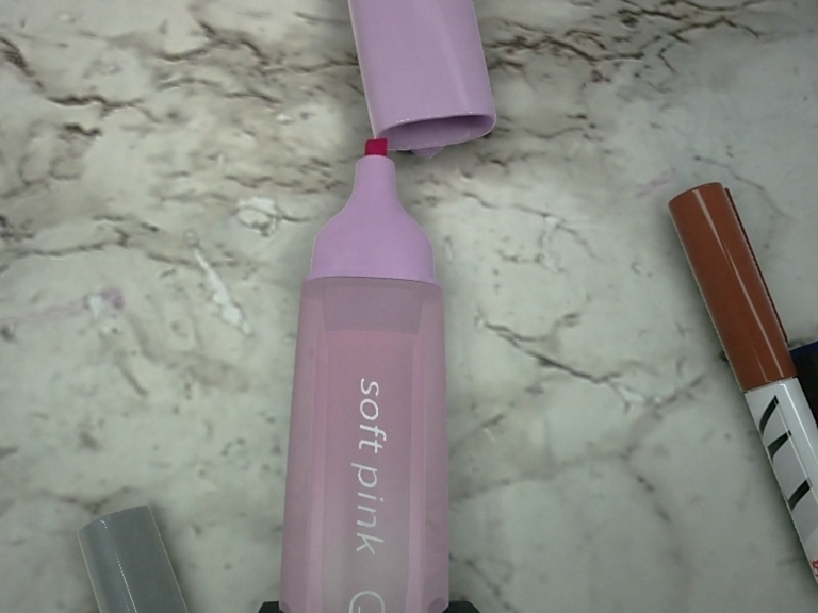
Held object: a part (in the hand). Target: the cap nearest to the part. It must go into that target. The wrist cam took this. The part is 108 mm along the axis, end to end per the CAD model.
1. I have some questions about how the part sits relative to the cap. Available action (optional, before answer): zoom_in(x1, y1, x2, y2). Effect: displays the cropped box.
zoom_in(120, 0, 580, 460)
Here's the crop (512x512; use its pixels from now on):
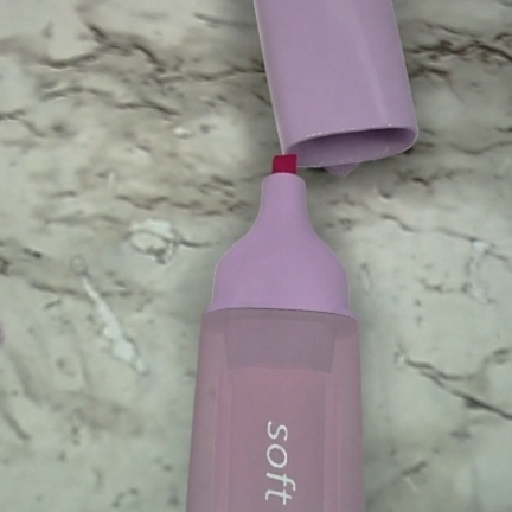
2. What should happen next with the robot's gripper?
Swing the part's tail end 10° right and 10° away from the camera, pivoting on its leading end. Move the part 11.4 mm right and 4.5 mm away from the camera. Then push it straight in.
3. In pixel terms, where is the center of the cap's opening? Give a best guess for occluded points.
(351, 147)
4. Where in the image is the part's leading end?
(284, 153)
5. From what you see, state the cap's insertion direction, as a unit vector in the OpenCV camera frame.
[-0.18, -0.97, 0.18]
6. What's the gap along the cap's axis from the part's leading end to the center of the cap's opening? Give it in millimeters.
0.5 mm
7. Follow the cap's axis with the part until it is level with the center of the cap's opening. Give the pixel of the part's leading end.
(284, 150)
